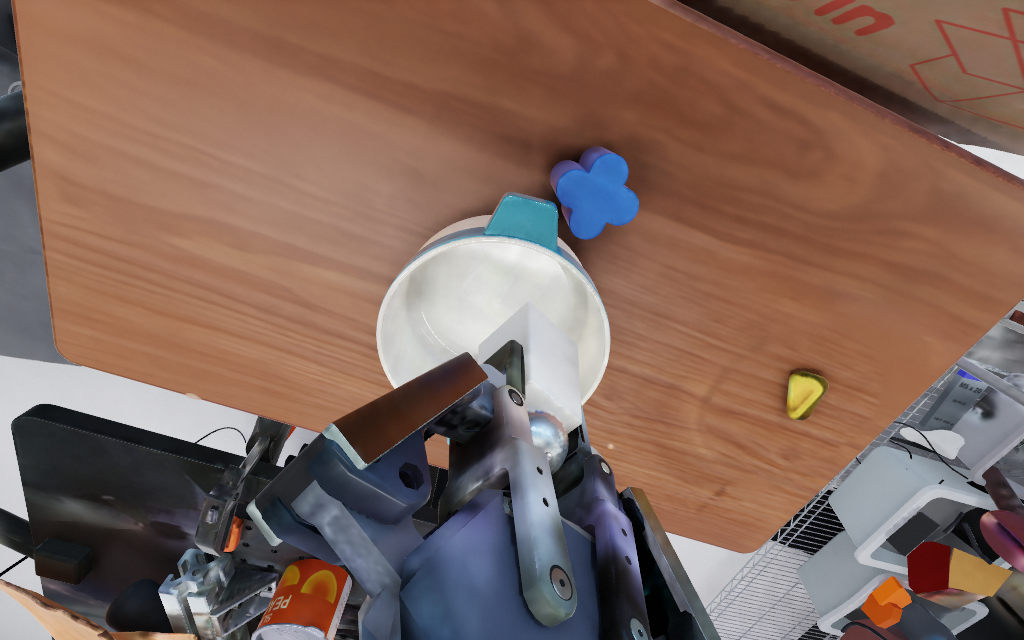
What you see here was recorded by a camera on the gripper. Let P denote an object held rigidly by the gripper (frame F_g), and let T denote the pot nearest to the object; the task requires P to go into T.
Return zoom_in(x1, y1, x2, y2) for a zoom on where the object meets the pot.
zoom_in(260, 160, 740, 640)
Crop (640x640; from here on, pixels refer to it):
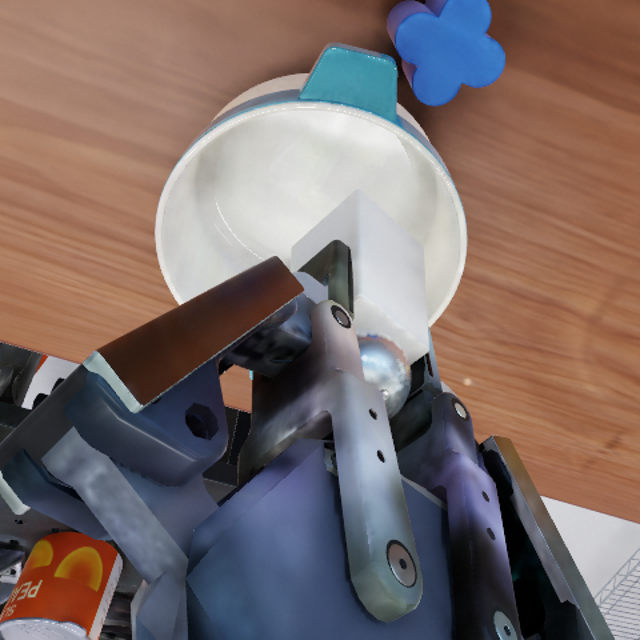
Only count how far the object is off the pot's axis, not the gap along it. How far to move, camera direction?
11.4 mm away from the camera.
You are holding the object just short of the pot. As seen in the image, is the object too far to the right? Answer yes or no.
Yes
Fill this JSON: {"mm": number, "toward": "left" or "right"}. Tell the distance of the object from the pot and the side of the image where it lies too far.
{"mm": 17.6, "toward": "right"}
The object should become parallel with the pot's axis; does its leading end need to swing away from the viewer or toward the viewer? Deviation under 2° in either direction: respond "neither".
neither
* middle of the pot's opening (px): (311, 254)
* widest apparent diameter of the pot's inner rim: 299 px
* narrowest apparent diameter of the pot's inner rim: 254 px
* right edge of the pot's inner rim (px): (460, 258)
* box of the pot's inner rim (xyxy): [162, 110, 460, 366]
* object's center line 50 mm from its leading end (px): (360, 334)
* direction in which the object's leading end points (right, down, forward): [0.01, -0.46, 0.89]
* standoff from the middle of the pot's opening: 12.1 mm
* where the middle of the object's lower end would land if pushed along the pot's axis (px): (356, 230)
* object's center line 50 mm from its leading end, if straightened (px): (360, 335)
